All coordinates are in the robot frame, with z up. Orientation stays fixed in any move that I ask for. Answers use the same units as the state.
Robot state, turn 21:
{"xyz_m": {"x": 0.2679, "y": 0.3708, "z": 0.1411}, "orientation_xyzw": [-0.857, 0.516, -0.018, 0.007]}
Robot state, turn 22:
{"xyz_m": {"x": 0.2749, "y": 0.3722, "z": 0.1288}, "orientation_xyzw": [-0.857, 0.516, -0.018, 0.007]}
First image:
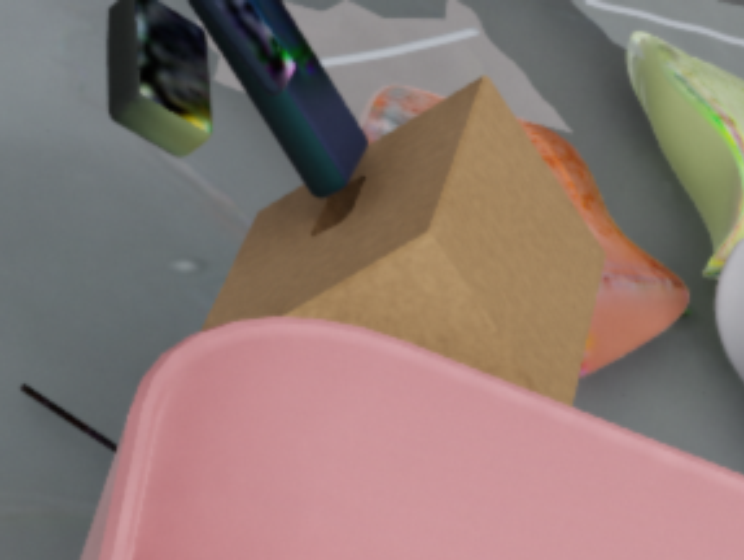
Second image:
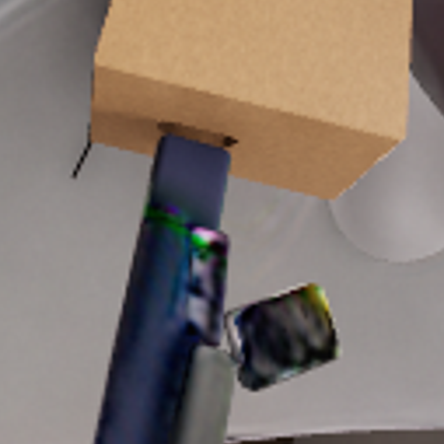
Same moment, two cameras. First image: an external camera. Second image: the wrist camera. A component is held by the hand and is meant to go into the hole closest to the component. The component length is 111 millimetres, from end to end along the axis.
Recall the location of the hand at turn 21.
{"x": 0.2679, "y": 0.3708, "z": 0.1411}

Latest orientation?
[-0.857, 0.516, -0.018, 0.007]
